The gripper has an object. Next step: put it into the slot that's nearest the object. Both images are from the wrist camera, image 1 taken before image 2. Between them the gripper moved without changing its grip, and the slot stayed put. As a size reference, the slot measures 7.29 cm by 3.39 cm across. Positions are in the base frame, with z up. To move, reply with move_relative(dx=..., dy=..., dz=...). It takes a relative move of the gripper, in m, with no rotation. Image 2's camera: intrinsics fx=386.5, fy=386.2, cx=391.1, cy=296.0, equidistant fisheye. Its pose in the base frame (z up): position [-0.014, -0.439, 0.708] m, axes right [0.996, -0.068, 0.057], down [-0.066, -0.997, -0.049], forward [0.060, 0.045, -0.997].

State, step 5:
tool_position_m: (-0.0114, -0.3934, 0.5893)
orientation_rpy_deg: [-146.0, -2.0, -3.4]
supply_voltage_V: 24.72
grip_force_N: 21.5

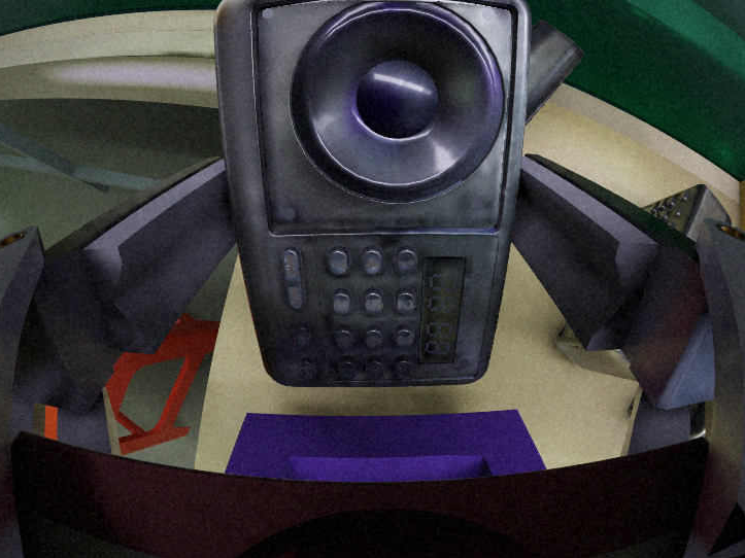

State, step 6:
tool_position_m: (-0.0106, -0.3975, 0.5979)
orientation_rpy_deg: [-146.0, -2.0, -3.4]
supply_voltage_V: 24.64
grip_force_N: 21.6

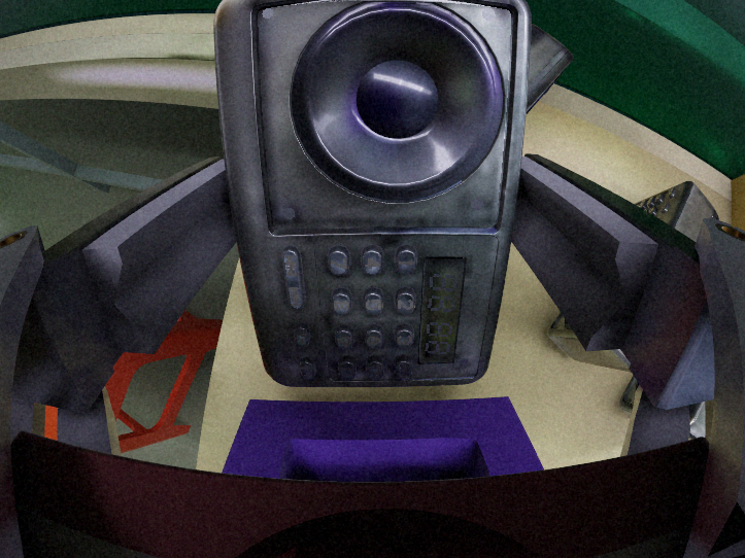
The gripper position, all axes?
(-0.0106, -0.3975, 0.5979)
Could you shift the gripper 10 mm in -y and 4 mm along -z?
move_relative(dx=0.0000, dy=-0.0100, dz=-0.0040)
